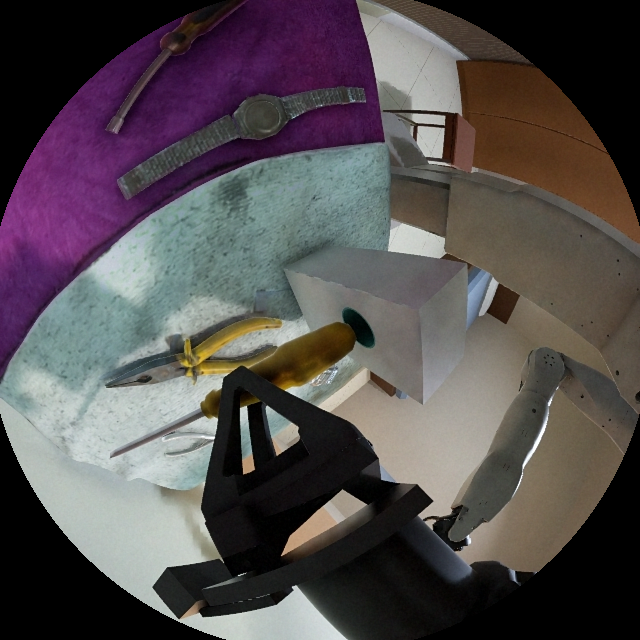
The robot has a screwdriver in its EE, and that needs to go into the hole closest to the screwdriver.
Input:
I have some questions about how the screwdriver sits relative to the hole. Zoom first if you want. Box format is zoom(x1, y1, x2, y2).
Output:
zoom(230, 250, 410, 430)
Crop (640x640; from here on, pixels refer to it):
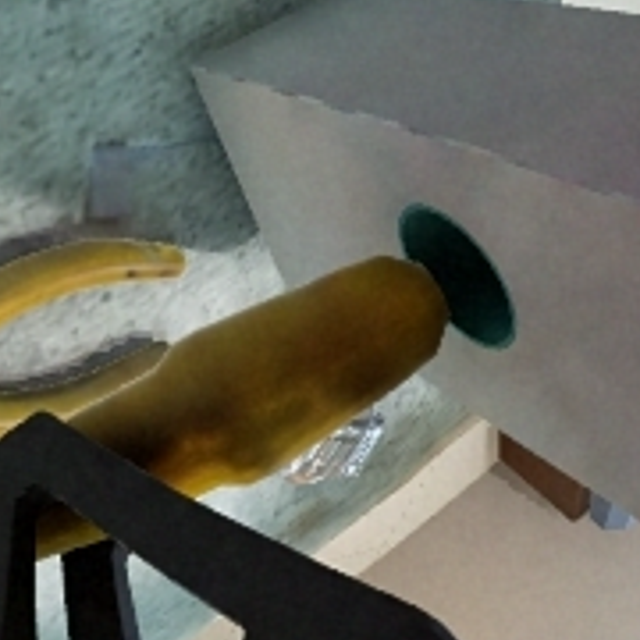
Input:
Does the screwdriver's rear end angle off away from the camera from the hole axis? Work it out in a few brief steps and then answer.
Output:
If it were straight, the screwdriver would be seen about 66° from end-on
It's seen about 78° from end-on
Its rear end leans 78 - 66 = 12° away from the camera, so its leading end points towards the camera
=> yes
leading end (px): x=433, y=290
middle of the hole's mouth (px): x=454, y=279
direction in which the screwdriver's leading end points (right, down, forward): [0.87, -0.48, 0.12]
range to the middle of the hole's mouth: 13.6 cm
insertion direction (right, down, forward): [0.79, -0.52, 0.32]
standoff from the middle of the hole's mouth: 4.3 mm
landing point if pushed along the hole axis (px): x=452, y=276
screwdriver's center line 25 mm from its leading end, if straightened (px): x=313, y=377
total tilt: 13 degrees
